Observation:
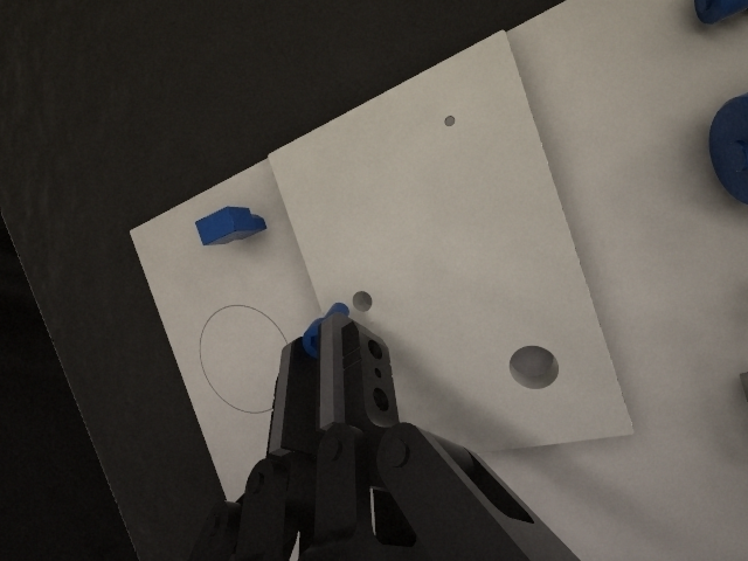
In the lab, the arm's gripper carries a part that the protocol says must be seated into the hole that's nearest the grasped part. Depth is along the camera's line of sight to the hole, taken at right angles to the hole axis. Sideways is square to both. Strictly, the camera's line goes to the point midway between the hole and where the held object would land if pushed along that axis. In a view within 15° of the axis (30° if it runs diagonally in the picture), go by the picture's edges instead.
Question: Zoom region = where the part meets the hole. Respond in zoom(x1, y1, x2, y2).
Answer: zoom(290, 250, 410, 370)
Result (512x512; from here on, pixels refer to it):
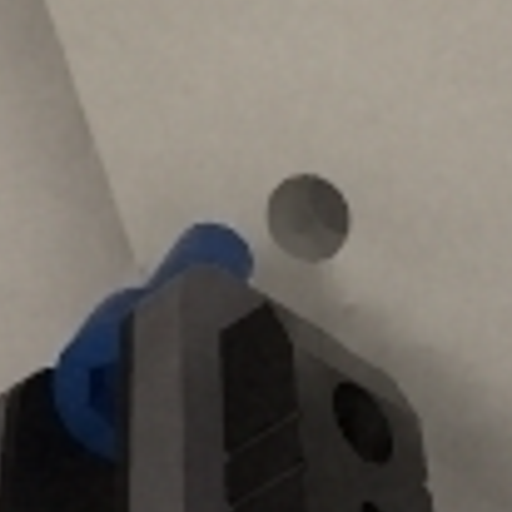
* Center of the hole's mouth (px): (307, 219)
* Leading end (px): (214, 258)
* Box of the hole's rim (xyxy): [266, 176, 348, 261]
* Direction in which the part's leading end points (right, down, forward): [0.17, -0.33, 0.93]
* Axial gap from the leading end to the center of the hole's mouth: 12 mm
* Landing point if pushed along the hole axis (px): (264, 231)
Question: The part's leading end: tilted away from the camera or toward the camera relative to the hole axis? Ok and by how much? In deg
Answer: Unclear from this view: probably between 29 degrees toward and 8 degrees away. I'd look again from closer, or from another side.
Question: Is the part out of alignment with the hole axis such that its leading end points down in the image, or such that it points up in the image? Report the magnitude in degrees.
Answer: Hard to tell from this view: probably between 23 degrees up and 14 degrees down. A closer look or another angle would help.
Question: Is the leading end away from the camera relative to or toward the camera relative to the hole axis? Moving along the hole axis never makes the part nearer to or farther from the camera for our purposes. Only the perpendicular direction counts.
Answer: Away
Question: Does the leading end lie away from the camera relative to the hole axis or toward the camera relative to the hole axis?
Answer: Away
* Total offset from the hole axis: 5 mm
